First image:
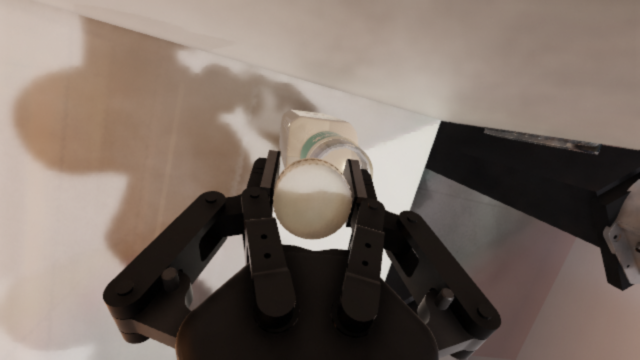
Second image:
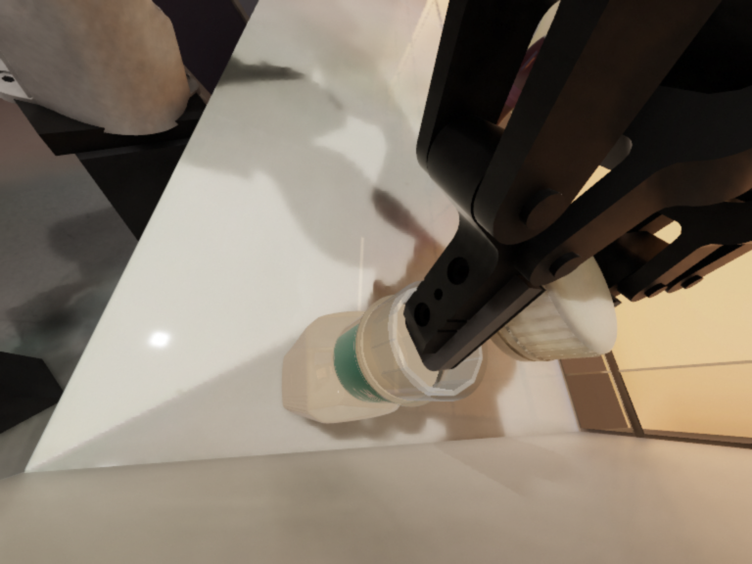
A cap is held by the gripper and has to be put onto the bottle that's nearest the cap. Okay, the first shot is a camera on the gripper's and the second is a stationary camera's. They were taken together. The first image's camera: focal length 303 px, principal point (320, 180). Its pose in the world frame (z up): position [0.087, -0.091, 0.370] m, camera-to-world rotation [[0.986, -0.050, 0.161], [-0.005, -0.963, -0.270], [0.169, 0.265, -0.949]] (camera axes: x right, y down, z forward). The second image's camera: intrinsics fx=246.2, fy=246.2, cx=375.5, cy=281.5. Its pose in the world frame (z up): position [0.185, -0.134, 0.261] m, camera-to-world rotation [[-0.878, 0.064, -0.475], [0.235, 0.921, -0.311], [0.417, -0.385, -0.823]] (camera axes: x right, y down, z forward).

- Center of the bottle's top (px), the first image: (342, 175)
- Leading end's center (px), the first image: (311, 194)
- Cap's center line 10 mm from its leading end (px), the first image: (312, 198)
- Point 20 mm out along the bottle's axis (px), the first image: (351, 184)
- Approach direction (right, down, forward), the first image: [-0.17, -0.27, 0.95]
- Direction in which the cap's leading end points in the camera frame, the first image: [-0.07, -0.18, 0.98]
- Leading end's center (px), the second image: (509, 296)
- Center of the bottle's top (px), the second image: (440, 335)
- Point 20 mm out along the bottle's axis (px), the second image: (490, 319)
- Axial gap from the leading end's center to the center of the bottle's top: 13.6 mm
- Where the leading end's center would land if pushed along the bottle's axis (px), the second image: (478, 308)
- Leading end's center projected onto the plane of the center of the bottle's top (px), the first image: (308, 187)

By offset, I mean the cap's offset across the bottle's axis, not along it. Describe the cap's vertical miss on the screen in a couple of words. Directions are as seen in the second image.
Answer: Too far up

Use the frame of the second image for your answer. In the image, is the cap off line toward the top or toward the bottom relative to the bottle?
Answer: Toward the top

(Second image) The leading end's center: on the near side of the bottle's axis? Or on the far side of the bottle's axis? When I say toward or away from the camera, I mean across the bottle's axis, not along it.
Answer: Far side

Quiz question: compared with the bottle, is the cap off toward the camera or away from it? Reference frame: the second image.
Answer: Away from it

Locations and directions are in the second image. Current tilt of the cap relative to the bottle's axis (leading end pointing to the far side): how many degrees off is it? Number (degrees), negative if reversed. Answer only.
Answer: -5

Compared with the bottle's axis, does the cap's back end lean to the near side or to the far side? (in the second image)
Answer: Far side

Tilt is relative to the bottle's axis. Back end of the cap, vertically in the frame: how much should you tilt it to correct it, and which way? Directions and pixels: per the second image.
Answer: 6°, up

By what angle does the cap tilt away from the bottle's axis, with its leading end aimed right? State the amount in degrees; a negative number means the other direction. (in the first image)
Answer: 5

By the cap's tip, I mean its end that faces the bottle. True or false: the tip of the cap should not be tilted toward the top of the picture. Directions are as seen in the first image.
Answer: False
